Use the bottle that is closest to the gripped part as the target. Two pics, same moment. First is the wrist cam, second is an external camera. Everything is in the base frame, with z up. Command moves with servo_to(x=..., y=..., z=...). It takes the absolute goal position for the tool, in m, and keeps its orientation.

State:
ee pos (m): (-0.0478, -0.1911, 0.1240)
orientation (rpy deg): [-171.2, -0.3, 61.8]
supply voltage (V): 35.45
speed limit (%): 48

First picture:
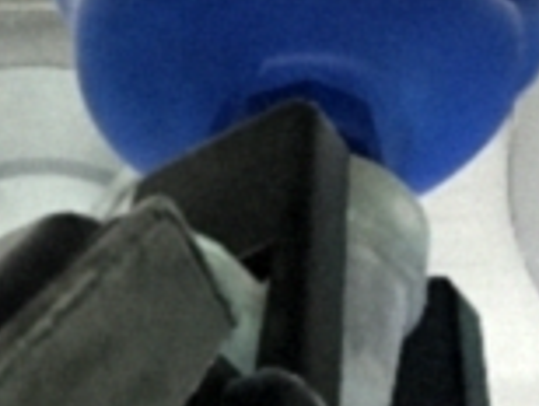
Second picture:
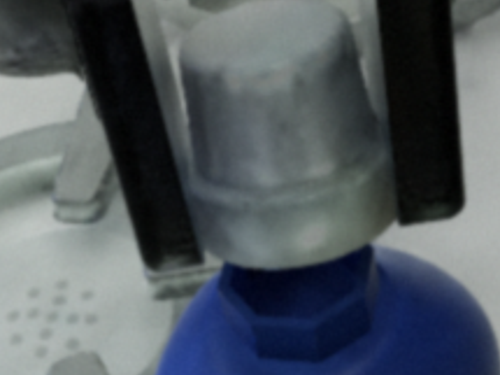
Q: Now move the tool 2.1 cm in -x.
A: servo_to(x=-0.0688, y=-0.1911, z=0.1240)

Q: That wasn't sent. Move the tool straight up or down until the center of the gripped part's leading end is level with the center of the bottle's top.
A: servo_to(x=-0.0478, y=-0.1911, z=0.1138)
